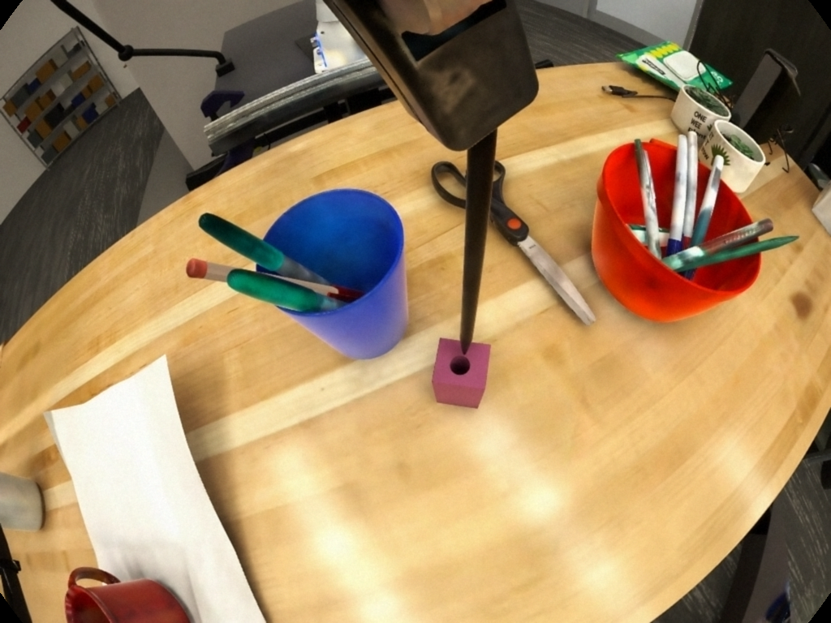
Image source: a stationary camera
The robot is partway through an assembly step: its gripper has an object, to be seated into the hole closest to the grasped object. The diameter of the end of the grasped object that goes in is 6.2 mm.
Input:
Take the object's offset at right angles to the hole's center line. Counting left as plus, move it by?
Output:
1.8 mm

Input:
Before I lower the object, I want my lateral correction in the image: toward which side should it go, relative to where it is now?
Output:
The left.

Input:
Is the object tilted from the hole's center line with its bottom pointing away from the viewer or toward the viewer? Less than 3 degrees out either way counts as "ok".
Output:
ok

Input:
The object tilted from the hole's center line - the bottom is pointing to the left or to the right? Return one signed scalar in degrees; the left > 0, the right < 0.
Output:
1

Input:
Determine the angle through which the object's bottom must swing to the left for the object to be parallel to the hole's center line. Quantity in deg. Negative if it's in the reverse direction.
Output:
-1

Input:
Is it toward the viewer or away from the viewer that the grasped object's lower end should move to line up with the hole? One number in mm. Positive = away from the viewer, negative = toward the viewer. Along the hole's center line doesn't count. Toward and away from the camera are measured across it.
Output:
-6.4
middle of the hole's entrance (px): (460,365)
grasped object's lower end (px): (464,353)
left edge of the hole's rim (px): (449,364)
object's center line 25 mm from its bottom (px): (466,334)
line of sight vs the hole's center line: 17 degrees
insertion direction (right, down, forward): [0.11, 0.43, 0.89]
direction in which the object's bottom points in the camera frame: [0.09, 0.45, 0.89]
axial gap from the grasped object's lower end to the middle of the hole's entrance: 0.5 mm
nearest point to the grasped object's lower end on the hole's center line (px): (460,365)
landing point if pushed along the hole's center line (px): (464,353)
